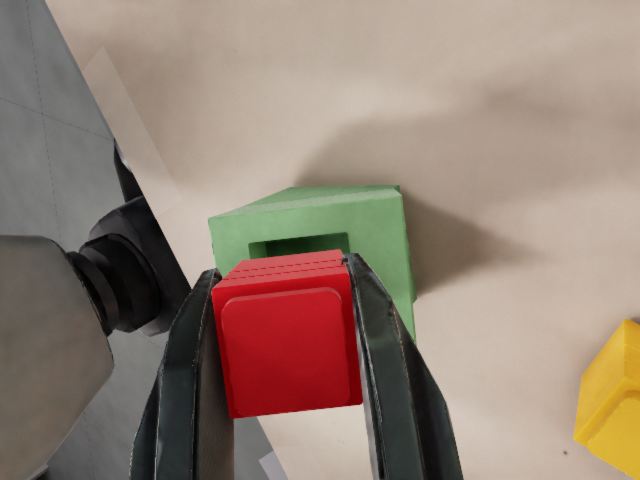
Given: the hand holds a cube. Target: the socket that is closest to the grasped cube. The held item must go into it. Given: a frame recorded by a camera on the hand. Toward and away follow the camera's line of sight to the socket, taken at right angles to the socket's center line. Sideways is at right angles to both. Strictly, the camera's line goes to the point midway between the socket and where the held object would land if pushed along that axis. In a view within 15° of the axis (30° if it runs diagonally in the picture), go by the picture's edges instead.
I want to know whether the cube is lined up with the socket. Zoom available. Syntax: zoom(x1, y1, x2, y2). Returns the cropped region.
zoom(200, 180, 400, 380)
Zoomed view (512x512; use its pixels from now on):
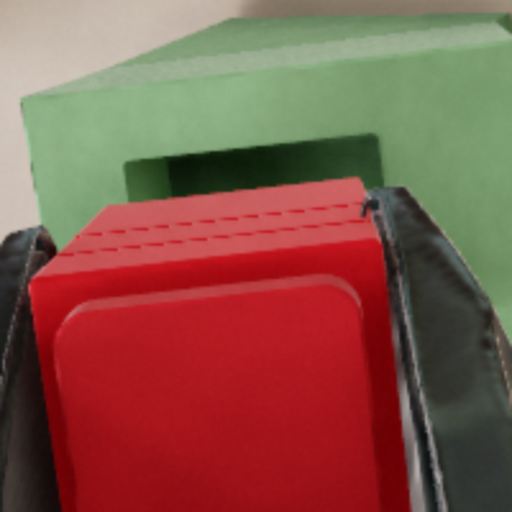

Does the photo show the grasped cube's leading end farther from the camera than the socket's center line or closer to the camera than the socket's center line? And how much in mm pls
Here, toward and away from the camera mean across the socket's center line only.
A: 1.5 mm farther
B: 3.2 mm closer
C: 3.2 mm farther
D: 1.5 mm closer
A

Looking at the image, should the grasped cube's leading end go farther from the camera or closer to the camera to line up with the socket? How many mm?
1.5 mm closer

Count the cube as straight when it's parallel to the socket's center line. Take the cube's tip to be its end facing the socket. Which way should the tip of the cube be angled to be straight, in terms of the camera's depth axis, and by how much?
Toward the camera, 4°

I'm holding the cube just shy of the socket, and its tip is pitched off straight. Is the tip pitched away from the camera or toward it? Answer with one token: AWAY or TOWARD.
AWAY

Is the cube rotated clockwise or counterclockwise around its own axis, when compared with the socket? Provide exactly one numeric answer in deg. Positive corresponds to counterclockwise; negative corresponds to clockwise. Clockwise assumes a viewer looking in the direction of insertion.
-1
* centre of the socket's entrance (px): (265, 272)
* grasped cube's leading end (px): (246, 319)
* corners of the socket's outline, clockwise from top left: (122, 161), (378, 132), (407, 383), (159, 405)
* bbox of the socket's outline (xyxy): [122, 132, 407, 405]
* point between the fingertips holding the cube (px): (213, 212)
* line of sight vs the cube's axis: 15°
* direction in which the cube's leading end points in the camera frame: [0.00, -0.12, 0.99]
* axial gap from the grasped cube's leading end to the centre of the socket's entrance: 15.9 mm
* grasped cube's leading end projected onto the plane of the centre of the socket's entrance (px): (263, 284)
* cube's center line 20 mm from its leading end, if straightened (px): (219, 375)
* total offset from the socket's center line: 1.6 mm
